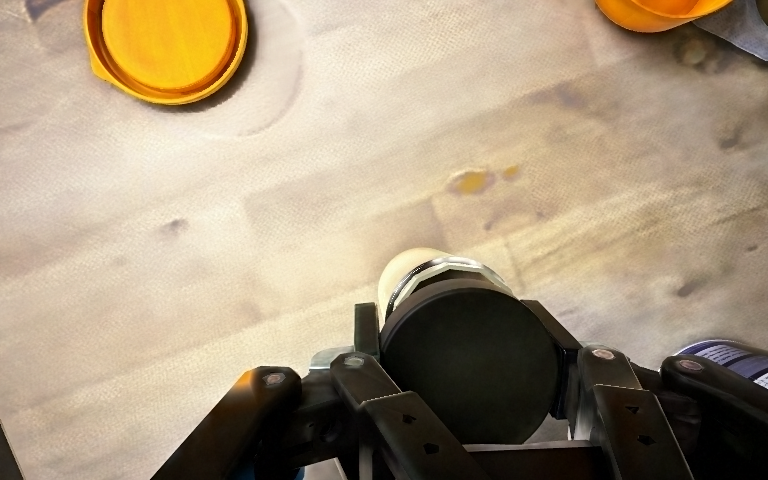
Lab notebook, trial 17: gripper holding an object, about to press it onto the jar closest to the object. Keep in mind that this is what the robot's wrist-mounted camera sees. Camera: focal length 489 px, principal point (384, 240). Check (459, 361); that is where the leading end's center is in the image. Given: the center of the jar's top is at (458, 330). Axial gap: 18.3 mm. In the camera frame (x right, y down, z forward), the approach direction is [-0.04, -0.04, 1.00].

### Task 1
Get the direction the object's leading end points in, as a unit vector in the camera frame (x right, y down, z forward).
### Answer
[-0.05, -0.13, 0.99]

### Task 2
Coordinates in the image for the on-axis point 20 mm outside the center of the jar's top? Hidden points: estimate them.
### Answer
(470, 346)

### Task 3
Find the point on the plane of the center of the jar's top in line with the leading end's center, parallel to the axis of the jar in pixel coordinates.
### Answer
(448, 345)

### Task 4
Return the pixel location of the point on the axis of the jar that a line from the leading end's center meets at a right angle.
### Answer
(469, 344)

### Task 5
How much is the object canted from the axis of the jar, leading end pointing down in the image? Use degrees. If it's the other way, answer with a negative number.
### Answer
-5.1

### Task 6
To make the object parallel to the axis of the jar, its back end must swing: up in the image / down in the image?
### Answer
up

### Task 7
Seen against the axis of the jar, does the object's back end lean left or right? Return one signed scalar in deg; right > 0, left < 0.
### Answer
1.1

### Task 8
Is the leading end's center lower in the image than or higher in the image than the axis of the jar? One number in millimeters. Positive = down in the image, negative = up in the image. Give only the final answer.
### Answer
5
